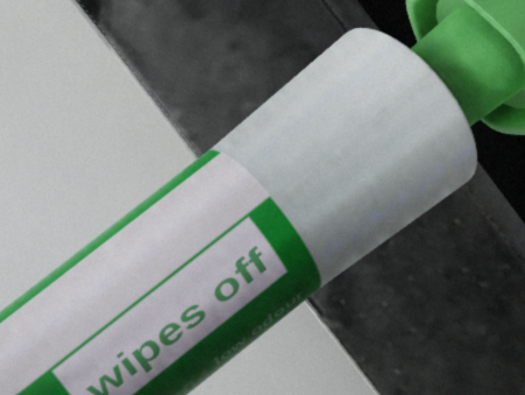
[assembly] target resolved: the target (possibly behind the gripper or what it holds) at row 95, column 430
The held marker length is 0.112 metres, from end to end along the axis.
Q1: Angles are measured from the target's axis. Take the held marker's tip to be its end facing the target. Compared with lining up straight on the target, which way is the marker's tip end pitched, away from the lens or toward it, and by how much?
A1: Away from the lens, 5°
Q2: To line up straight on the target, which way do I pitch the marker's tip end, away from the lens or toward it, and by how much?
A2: Toward the lens, 5°
